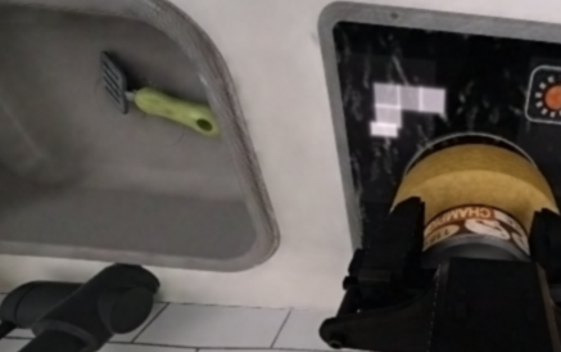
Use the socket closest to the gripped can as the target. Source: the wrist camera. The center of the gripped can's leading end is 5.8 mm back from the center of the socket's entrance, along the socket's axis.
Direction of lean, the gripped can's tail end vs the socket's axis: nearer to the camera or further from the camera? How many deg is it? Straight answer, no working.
Nearer, 7°
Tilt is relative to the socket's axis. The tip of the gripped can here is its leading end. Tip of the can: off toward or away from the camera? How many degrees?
Away, 7°
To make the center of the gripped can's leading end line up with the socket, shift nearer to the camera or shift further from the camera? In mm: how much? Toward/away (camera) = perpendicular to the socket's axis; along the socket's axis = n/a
Further, 1 mm
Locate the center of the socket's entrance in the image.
(474, 249)
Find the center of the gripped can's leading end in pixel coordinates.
(473, 255)
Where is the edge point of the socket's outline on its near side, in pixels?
(474, 203)
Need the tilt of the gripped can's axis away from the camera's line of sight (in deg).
36°
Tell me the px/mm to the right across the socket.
1.7
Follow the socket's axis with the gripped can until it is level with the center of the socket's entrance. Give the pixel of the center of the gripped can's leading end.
(473, 248)
